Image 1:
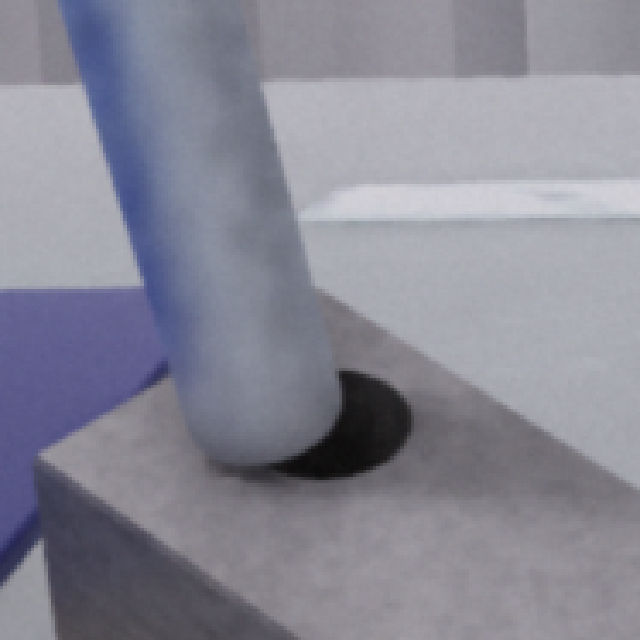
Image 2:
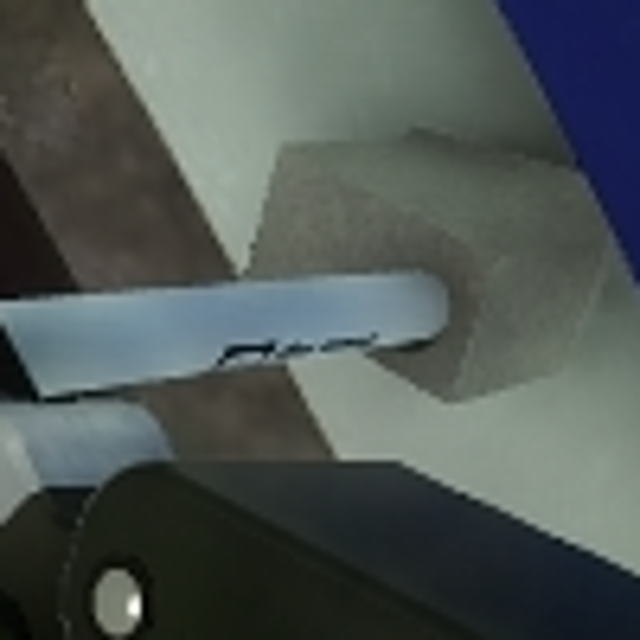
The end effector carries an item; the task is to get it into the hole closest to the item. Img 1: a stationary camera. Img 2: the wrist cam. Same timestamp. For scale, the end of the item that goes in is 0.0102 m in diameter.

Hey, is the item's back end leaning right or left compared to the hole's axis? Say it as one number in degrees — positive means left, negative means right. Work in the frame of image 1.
8
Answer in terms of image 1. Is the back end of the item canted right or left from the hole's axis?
Left
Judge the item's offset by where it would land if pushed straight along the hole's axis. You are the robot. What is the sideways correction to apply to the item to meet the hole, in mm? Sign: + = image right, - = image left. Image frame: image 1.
+3.8 mm
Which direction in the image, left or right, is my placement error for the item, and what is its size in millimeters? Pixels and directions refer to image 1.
Left, 3.8 mm
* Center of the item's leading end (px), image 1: (267, 419)
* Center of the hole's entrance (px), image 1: (326, 423)
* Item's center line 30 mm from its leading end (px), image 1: (162, 49)
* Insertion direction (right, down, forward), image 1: [-0.04, 0.77, 0.64]
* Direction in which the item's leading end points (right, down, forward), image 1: [0.11, 0.74, 0.66]
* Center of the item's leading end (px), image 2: (421, 304)
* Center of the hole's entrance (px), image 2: (409, 317)
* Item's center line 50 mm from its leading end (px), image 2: (237, 325)
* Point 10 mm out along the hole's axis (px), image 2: (371, 325)
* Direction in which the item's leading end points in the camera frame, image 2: [0.66, -0.10, 0.74]
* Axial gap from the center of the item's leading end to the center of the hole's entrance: 1.2 mm
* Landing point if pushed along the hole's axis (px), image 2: (426, 304)
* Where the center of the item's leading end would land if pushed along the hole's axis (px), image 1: (268, 432)
